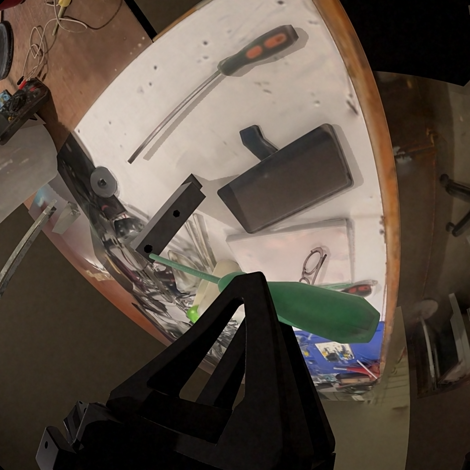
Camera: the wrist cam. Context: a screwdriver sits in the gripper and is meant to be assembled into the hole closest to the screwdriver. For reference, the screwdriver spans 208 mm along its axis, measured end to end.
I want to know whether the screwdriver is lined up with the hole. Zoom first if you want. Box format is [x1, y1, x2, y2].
[110, 210, 210, 310]
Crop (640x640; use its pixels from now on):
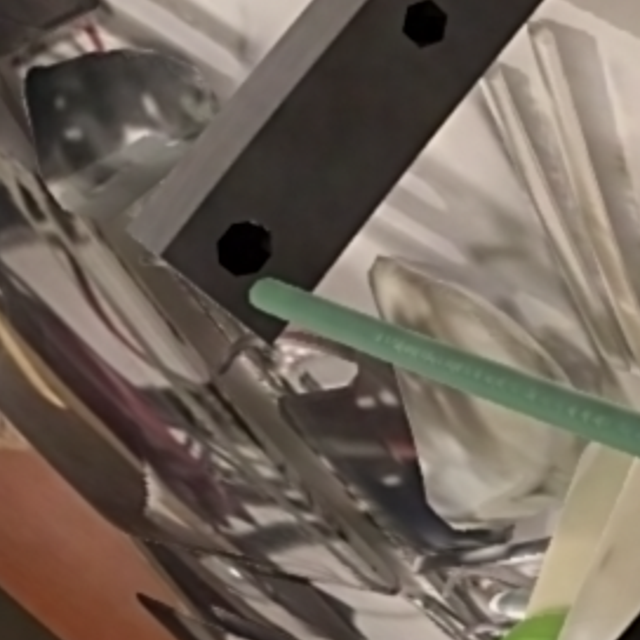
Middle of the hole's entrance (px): (245, 247)
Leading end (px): (263, 292)
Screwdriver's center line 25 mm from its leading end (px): (320, 316)
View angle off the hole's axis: 15 deg
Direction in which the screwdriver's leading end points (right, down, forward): [-0.65, -0.06, 0.75]

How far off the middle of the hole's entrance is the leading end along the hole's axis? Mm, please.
Unclear from nearly end-on: roughly 5 to 32 mm. A side view would help.
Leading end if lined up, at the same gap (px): (264, 258)
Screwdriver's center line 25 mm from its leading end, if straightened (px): (303, 318)
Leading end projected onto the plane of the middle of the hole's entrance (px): (244, 279)

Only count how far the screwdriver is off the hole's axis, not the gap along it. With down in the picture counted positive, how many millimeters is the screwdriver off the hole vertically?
5 mm

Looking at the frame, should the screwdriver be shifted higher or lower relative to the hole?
Higher

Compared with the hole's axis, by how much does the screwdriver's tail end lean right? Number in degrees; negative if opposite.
6

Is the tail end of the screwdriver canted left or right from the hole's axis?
Right
